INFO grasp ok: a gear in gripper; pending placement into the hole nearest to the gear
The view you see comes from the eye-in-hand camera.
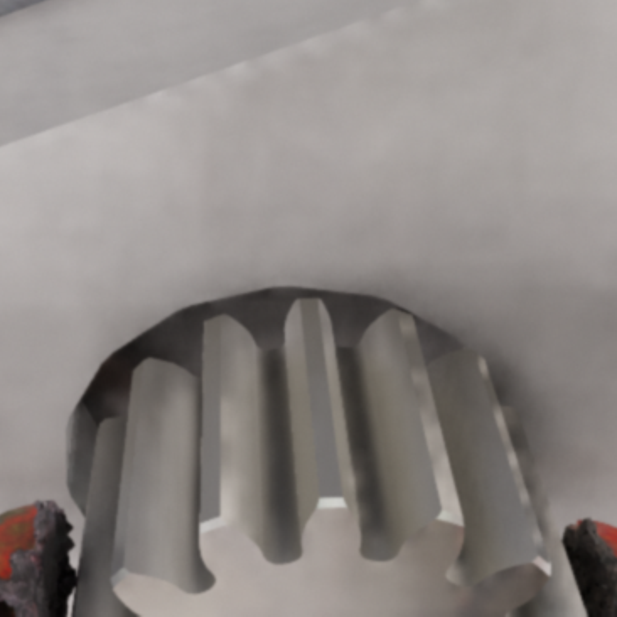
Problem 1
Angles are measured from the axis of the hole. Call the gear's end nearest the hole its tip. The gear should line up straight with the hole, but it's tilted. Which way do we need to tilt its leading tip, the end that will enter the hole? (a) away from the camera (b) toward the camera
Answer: b
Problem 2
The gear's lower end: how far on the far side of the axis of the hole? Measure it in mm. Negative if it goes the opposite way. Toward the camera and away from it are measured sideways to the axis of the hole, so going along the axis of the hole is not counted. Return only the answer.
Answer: -3.9
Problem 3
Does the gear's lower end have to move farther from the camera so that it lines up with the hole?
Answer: Yes
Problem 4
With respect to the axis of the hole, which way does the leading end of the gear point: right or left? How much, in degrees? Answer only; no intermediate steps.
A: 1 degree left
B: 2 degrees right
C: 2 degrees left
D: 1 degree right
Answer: B
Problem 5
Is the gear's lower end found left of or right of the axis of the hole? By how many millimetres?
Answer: Right, 2.3 mm
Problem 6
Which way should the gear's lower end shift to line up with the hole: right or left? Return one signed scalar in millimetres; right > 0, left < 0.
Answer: -2.3
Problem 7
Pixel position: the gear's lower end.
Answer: [307, 470]
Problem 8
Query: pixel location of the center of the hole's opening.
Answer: [283, 461]
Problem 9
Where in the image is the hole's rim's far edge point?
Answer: [302, 601]
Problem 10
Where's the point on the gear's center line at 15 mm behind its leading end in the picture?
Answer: [319, 591]
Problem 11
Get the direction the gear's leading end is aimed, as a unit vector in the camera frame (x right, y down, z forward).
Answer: [0.00, -0.51, 0.86]
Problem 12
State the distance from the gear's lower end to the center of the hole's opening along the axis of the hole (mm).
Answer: 5.2 mm
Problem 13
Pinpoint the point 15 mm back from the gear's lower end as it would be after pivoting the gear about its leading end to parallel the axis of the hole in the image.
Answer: [324, 596]
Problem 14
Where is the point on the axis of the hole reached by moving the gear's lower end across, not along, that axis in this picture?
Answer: [288, 499]
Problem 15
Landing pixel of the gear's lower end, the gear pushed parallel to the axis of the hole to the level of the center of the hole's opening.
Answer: [302, 432]
